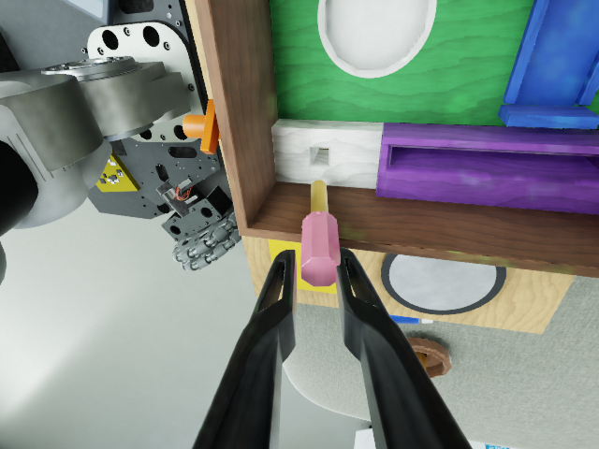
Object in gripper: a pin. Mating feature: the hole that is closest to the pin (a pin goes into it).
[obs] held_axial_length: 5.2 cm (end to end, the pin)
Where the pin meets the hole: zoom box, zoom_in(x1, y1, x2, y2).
zoom_in(260, 130, 370, 240)
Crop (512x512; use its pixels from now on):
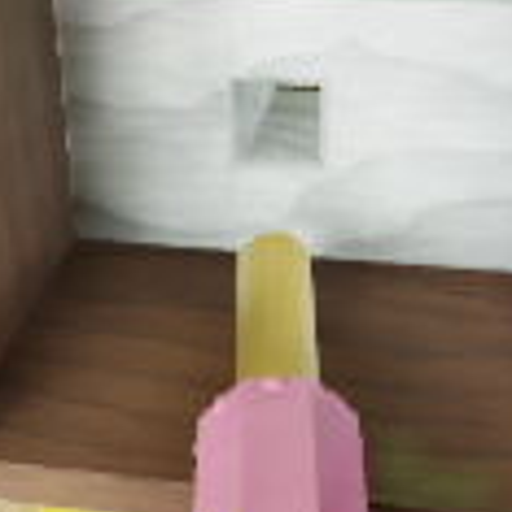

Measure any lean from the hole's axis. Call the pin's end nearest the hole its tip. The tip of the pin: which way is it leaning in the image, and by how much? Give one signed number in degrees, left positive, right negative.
10°

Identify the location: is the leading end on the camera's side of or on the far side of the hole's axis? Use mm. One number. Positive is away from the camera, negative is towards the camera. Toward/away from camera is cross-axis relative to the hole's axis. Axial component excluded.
6.5

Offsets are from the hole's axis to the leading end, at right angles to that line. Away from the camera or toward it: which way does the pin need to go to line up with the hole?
toward

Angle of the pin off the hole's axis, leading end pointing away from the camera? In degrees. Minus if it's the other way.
5

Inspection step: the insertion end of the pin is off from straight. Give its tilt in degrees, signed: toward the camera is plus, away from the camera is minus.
-5°

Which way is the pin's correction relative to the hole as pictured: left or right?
Left

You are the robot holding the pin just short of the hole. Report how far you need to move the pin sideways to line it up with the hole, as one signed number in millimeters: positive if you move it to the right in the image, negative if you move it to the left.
-3.6 mm

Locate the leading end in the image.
(273, 247)

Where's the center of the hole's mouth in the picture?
(279, 127)

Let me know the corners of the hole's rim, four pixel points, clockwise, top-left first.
(232, 80), (326, 85), (325, 172), (234, 166)

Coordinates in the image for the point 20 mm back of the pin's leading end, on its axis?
(276, 370)

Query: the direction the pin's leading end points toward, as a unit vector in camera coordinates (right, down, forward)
[0.04, -0.58, 0.82]

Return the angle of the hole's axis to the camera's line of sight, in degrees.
26

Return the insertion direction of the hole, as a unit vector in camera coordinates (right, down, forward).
[0.23, -0.58, 0.78]

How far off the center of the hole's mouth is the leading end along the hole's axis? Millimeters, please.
8.7 mm

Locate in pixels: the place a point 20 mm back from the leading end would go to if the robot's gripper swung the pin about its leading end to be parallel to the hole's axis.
(225, 371)

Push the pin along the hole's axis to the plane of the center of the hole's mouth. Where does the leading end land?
(291, 202)
